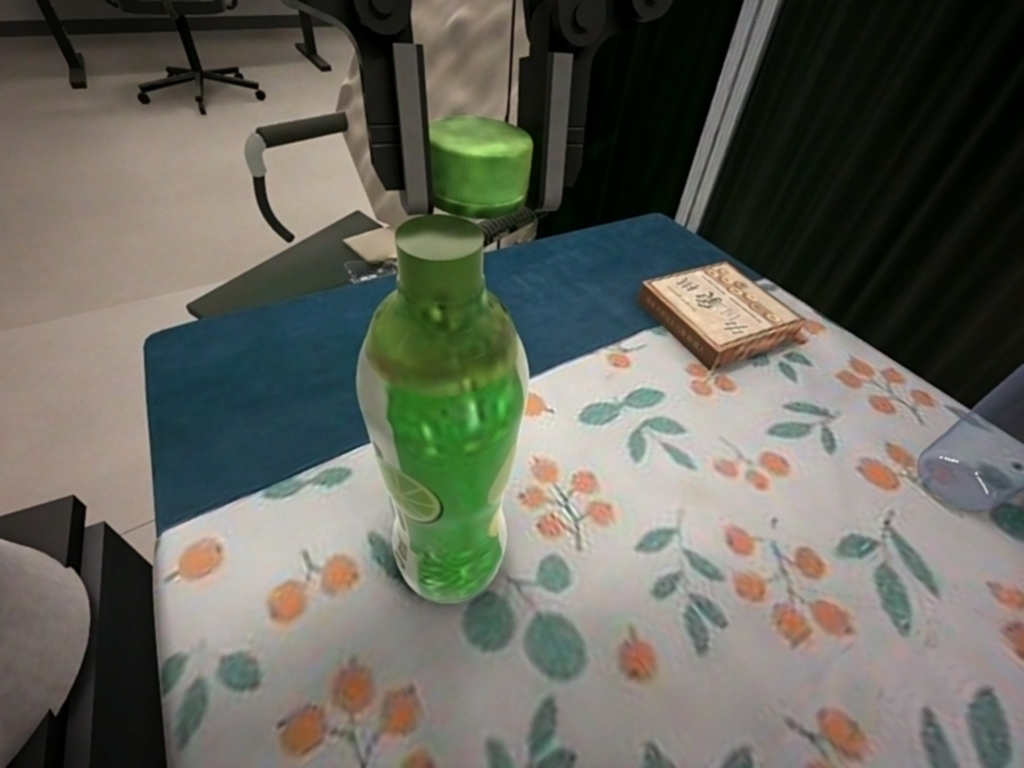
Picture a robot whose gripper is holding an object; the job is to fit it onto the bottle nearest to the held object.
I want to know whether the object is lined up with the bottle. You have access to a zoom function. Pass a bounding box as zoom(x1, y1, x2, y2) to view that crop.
zoom(370, 50, 620, 300)
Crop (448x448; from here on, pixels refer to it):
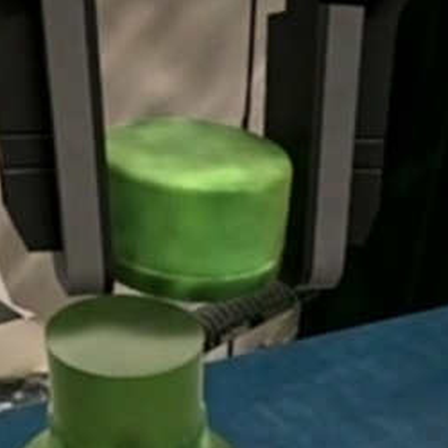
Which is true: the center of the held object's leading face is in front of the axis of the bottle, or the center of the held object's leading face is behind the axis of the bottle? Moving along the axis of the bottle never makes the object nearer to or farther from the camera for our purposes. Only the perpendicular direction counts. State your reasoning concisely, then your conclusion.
Lower end at (188, 259), bottle at (125, 332)
Gap along the axis ≈ 7.5 mm
Pushed straight on, it lands at (187, 302)
Its miss has a component of 31.3 px away from the viewer
Scale that way ≈ 3.04 px/mm
Offset = 31.3 / 3.04 = 10.3 mm
Answer: Behind
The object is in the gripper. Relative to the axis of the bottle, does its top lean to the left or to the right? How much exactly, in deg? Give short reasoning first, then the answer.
Lower end at (188, 259)
10 mm back along its center line: (191, 195)
If it were straight, that would be at (189, 196)
The difference has a component of 2.3 px to the right
At about 6.5 px/mm, that's 2.3 / 6.5 = 0.4 mm
Its top leans asin(0.4 / 10) = 2° that way, so its lower end points to the left
Answer: 2° right
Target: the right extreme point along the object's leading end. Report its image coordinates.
(280, 265)
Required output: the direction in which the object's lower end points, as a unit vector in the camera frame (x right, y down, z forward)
[-0.11, 0.70, 0.71]
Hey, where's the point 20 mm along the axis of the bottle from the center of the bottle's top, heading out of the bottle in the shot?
(120, 204)
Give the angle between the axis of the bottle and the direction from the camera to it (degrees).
61
